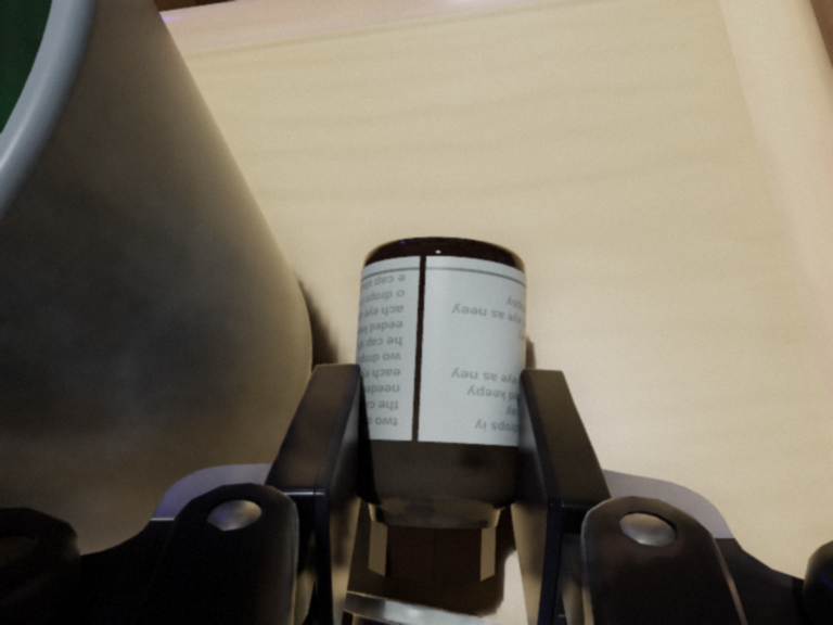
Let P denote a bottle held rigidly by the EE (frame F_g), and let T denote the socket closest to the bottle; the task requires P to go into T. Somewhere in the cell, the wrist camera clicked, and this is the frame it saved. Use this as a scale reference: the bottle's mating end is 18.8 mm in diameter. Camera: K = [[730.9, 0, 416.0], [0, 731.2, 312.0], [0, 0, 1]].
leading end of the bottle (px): [431, 571]
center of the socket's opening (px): [423, 606]
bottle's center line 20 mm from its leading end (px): [436, 432]
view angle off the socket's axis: 89°
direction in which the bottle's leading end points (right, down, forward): [-0.05, 0.98, -0.19]
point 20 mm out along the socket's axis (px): [446, 472]
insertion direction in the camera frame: [-0.18, 0.92, -0.36]
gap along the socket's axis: 4.9 mm
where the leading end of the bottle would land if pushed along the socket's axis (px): [425, 607]
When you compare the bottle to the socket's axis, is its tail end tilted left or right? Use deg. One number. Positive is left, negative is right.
8
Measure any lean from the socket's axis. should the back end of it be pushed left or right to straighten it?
right
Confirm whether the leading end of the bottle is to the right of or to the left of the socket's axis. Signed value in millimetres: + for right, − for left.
0.2
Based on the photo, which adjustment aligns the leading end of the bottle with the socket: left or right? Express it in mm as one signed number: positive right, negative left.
-0.2
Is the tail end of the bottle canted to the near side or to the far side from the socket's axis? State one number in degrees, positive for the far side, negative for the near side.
-10
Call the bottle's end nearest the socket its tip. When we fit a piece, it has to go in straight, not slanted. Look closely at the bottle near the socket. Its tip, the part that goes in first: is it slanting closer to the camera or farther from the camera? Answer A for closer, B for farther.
B
